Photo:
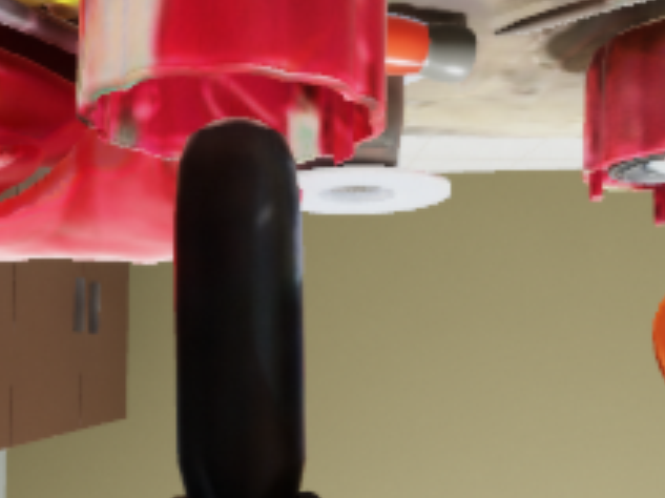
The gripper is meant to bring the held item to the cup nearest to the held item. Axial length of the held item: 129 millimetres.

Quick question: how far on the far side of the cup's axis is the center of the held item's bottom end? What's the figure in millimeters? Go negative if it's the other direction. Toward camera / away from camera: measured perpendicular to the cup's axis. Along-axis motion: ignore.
-2.3
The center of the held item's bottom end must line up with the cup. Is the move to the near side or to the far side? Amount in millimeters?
2.3 mm to the far side
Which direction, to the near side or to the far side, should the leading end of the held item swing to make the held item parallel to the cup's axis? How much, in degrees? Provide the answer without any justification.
0.8° to the near side
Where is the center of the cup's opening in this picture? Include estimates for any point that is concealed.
(235, 126)
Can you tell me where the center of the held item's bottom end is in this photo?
(236, 127)
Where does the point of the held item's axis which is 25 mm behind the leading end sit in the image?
(239, 279)
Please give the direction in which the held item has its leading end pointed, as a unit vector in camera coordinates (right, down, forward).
[-0.03, -1.00, 0.07]
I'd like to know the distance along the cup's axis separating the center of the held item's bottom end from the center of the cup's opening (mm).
0.8
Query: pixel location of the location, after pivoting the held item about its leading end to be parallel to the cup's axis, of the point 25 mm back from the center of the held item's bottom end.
(235, 279)
